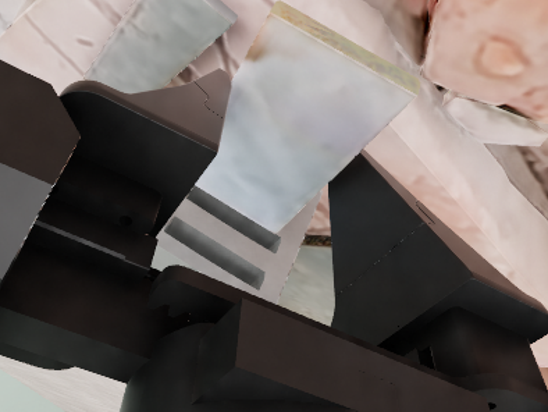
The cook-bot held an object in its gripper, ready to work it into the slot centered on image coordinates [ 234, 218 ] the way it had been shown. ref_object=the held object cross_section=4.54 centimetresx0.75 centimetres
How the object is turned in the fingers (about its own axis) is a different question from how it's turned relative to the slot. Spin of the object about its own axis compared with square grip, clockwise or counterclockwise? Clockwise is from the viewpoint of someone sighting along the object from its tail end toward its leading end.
clockwise
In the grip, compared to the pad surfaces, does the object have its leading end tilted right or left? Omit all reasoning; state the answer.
right
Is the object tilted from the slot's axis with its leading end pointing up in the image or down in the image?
up
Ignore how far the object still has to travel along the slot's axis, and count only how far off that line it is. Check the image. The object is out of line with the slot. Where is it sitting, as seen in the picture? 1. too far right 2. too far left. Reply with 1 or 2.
2
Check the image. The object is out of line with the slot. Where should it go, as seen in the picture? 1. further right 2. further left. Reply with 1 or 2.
1
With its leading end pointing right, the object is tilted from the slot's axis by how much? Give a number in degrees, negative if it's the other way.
1
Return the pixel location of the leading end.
[231, 198]
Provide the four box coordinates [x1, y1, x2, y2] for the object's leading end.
[178, 163, 281, 234]
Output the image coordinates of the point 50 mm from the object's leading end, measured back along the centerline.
[275, 139]
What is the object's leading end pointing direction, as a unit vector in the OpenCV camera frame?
[-0.35, 0.54, 0.77]
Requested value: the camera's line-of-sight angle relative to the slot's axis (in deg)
30°
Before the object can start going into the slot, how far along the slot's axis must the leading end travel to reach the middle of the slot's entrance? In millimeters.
19.7 mm
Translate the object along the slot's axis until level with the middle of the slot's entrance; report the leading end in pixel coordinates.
[216, 217]
